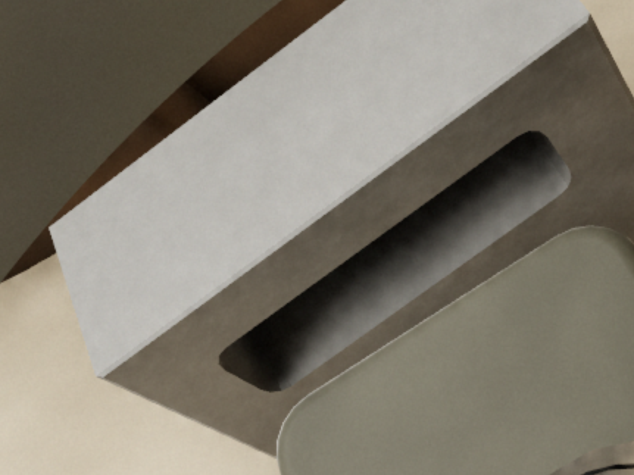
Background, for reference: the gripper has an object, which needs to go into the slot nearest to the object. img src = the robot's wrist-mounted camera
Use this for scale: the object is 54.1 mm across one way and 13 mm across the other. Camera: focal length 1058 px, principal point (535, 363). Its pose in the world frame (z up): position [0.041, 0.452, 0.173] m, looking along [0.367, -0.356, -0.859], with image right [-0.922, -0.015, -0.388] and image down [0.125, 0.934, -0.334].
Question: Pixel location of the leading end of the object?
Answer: (442, 327)
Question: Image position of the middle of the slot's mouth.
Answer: (397, 269)
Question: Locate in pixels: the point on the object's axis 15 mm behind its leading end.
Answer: (493, 418)
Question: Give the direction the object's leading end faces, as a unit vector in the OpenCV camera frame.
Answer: [-0.46, -0.79, 0.41]
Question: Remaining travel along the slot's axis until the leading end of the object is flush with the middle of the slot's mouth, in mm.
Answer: 17 mm
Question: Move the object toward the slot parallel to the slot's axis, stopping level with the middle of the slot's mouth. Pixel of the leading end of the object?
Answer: (393, 236)
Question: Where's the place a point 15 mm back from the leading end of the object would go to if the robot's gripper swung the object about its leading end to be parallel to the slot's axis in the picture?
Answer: (490, 414)
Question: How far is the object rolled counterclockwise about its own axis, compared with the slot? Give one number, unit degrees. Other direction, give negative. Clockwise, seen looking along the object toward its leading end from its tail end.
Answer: -3.5
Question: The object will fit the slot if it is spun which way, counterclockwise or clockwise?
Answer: counterclockwise
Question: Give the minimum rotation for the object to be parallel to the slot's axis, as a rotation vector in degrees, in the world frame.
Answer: [5, 3, 1]
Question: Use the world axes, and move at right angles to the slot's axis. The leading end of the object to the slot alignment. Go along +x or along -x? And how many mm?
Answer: 3 mm +x
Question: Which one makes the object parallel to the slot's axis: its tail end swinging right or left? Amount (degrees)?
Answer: 0.1° left
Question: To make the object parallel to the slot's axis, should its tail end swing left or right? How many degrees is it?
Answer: 0.1° left
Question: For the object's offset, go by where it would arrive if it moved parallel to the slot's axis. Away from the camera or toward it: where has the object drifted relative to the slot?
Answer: Toward it
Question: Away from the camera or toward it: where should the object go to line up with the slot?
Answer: Away from it
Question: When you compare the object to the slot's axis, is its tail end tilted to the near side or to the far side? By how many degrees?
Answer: 5.4° to the far side
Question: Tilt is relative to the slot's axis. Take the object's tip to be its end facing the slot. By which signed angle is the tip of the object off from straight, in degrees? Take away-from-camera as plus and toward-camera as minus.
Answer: -5.4°
